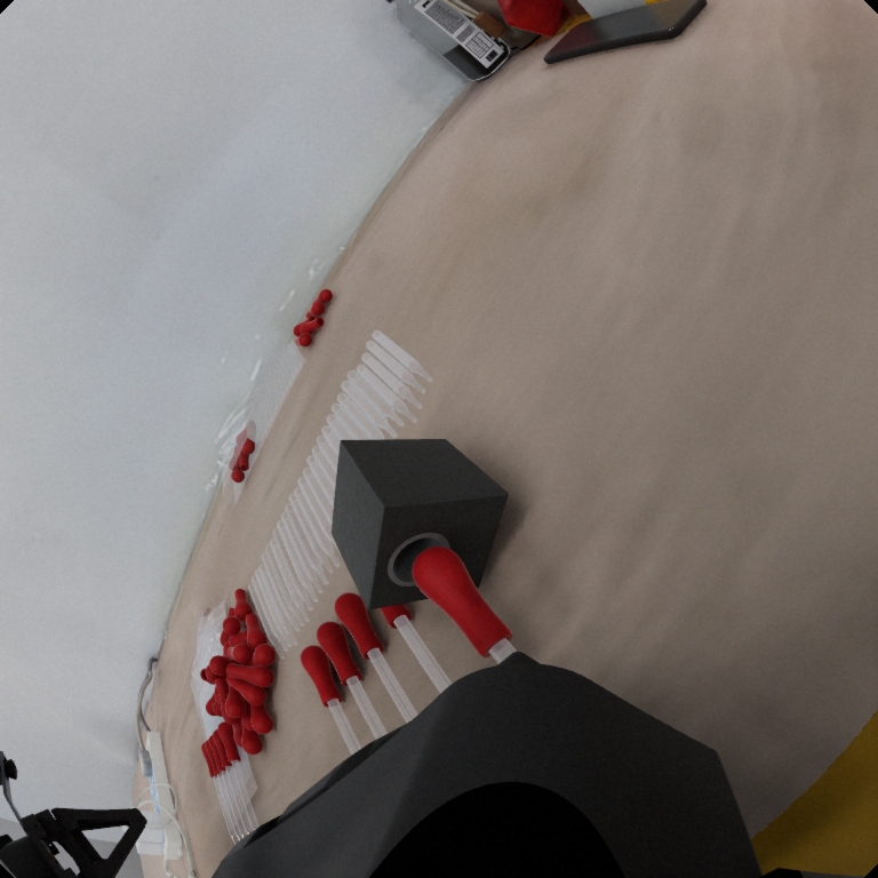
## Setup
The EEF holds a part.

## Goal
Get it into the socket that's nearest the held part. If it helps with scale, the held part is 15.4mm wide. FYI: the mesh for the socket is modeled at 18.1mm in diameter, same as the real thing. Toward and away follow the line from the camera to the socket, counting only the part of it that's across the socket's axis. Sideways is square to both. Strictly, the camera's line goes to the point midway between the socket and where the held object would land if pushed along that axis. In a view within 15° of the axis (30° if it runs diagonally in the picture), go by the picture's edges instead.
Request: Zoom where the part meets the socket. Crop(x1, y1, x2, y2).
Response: crop(340, 450, 580, 690)
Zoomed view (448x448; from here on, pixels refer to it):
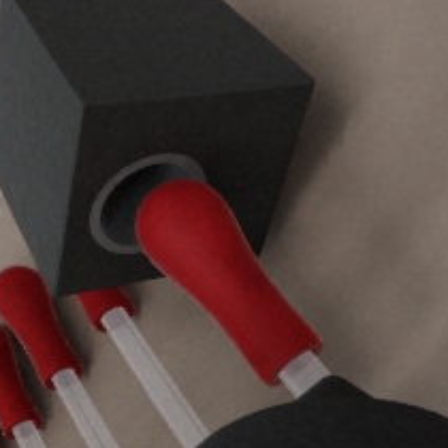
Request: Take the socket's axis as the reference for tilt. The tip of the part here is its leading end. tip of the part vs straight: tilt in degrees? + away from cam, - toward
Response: -11.3°
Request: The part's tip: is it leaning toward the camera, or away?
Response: toward
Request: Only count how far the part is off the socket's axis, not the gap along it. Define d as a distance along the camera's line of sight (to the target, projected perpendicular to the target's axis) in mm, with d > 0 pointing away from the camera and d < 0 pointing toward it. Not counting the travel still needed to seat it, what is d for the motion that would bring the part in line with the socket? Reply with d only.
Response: 2.9
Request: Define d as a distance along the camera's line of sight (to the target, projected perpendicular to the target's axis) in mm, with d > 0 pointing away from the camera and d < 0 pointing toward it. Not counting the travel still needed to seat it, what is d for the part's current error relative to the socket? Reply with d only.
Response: -2.9
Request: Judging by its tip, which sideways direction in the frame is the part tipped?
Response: Left
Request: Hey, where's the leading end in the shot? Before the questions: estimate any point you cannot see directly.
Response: (158, 193)
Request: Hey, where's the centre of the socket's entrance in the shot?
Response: (149, 205)
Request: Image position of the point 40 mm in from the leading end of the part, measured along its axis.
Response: (306, 377)
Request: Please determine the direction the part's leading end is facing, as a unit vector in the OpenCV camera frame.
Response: [-0.54, -0.52, 0.66]
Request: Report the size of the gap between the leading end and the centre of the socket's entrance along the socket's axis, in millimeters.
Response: 1.4 mm
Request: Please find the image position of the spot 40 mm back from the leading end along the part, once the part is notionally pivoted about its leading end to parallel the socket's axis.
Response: (289, 366)
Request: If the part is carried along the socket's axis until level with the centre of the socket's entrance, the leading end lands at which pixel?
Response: (154, 188)
